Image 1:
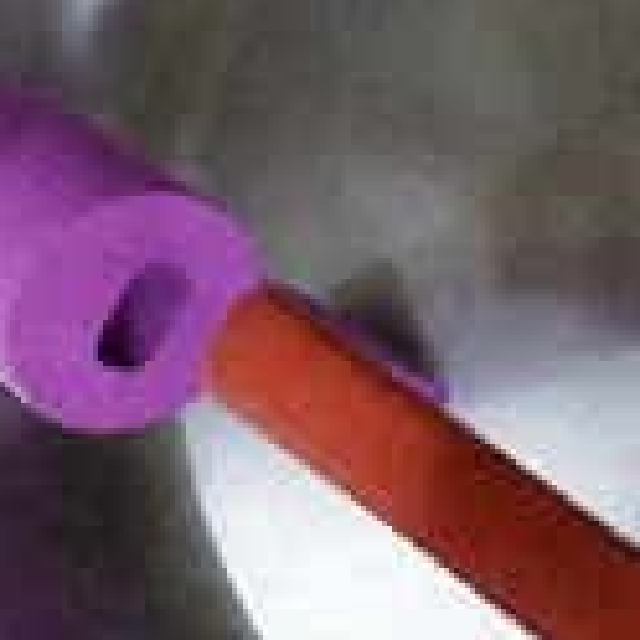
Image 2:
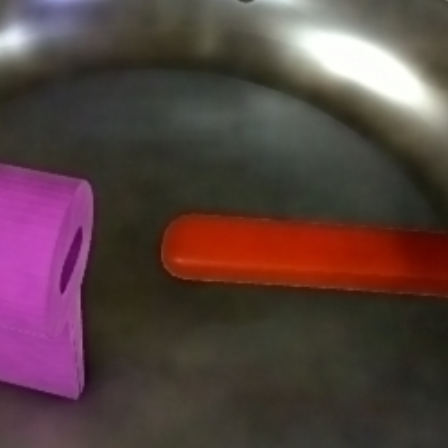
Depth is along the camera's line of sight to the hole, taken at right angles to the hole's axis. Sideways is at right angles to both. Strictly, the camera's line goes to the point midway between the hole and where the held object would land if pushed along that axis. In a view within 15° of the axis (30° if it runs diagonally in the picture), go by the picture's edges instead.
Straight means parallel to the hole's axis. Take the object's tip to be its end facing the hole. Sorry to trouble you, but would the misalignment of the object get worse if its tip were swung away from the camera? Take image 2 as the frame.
Yes

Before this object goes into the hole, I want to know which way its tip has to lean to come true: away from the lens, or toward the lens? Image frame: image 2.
Toward the lens

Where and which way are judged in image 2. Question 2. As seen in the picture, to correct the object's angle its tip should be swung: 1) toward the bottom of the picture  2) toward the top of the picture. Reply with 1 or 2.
2

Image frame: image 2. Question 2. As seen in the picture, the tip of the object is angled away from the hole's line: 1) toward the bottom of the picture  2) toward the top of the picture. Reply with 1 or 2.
1

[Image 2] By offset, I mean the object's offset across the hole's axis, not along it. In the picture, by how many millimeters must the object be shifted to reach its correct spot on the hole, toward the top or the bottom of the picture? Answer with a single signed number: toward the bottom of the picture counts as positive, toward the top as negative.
+8.2 mm
